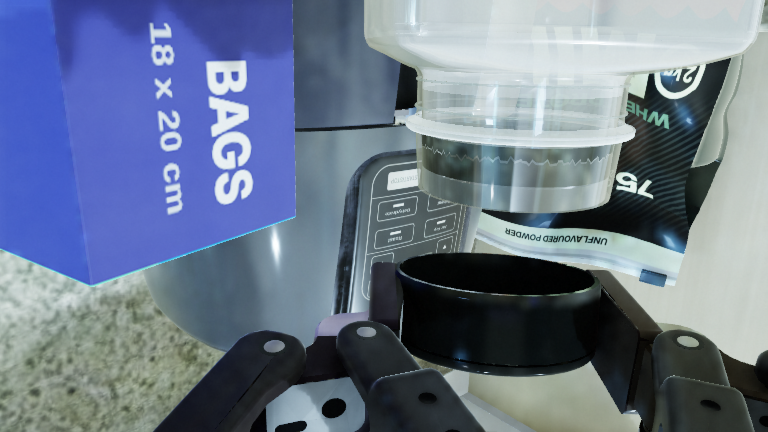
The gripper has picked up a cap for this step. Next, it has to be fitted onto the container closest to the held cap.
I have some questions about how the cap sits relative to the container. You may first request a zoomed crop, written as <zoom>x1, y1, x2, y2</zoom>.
<zoom>290, 40, 680, 430</zoom>
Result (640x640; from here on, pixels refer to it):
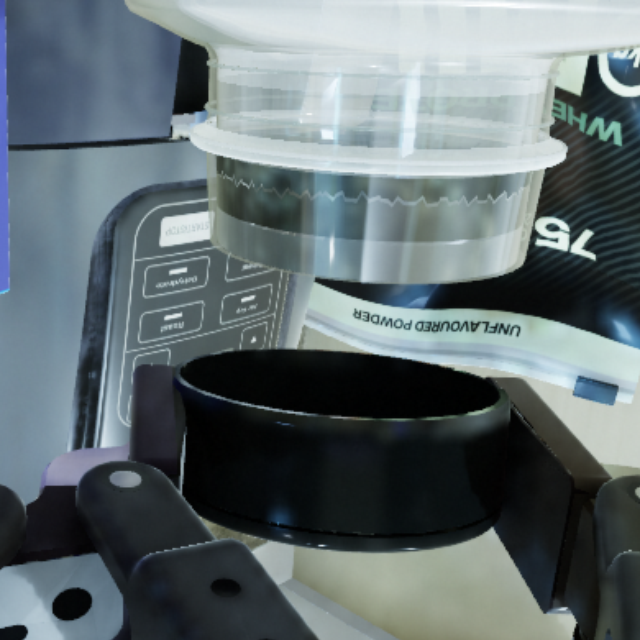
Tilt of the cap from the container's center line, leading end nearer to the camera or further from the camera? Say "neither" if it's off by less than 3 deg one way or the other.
Further
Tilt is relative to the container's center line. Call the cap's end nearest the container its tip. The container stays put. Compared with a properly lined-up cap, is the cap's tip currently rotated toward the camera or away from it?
The tip is rotated 9° away from the camera.
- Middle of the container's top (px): (362, 242)
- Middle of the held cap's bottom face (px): (335, 378)
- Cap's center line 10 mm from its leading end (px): (331, 437)
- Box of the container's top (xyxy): [209, 212, 525, 284]
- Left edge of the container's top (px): (209, 232)
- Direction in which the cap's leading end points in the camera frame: [0.04, -0.99, -0.12]
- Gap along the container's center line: 23.1 mm
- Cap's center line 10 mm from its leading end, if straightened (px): (331, 434)
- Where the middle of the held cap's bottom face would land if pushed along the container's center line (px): (345, 242)
